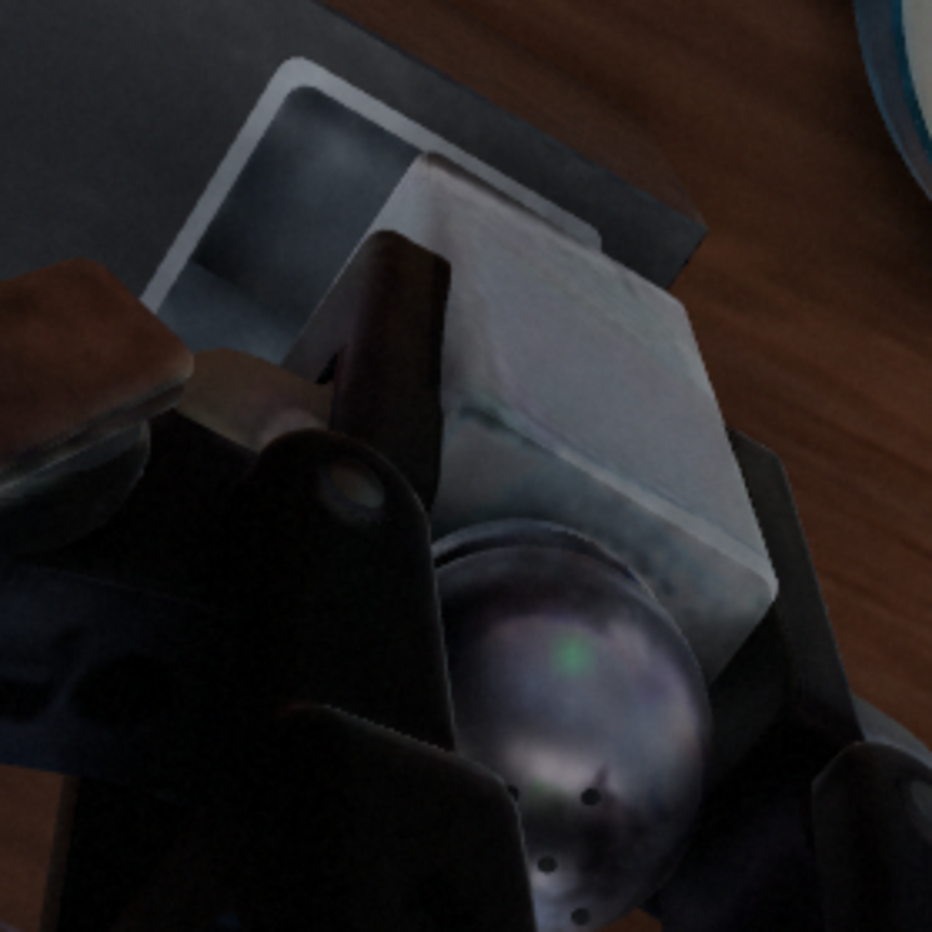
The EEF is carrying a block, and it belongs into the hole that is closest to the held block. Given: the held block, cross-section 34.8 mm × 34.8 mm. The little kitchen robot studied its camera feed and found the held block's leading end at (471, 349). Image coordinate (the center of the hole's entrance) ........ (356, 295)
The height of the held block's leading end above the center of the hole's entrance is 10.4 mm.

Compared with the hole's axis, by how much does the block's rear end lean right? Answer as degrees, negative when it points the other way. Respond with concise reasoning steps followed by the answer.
Leading end at (471, 349)
50 mm back along its center line: (507, 595)
If it were straight, that would be at (490, 601)
The difference has a component of 16.3 px right
At about 12.76 px/mm, that's 16.3 / 12.76 = 1.3 mm
Its rear end leans asin(1.3 / 50) = 1° that way, so its leading end points left
Final answer: 1
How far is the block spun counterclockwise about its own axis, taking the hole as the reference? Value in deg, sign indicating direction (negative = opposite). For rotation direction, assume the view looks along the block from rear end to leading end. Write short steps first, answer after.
Across its leading end, its midline runs from (339, 269) to (600, 426)
Matched to the hole, that would run from (337, 273) to (603, 423)
So it's rolled about 1° clockwise
Final answer: -1
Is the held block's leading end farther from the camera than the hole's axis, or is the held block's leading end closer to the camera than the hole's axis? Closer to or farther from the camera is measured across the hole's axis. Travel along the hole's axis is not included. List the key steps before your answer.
Leading end at (471, 349), hole at (356, 295)
Gap along the axis ≈ 10.4 mm
Pushed straight in, it lands at (469, 314)
Its miss has a component of 15.6 px farther from the camera
Scale that way ≈ 8.01 px/mm
Offset = 15.6 / 8.01 = 1.9 mm
Final answer: Farther
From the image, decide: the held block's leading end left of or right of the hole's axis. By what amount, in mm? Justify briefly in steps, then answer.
Leading end at (471, 349), hole at (356, 295)
Gap along the axis ≈ 10.4 mm
Pushed straight in, it lands at (469, 314)
Its miss has a component of 113.2 px right
Scale that way ≈ 8.52 px/mm
Offset = 113.2 / 8.52 = 13.3 mm
Final answer: 13.3 mm right
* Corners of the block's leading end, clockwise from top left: (425, 140), (689, 303), (515, 545), (256, 394)
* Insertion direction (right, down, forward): [0.02, -0.23, 0.97]
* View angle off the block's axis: 23°
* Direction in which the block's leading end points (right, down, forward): [-0.01, -0.22, 0.98]
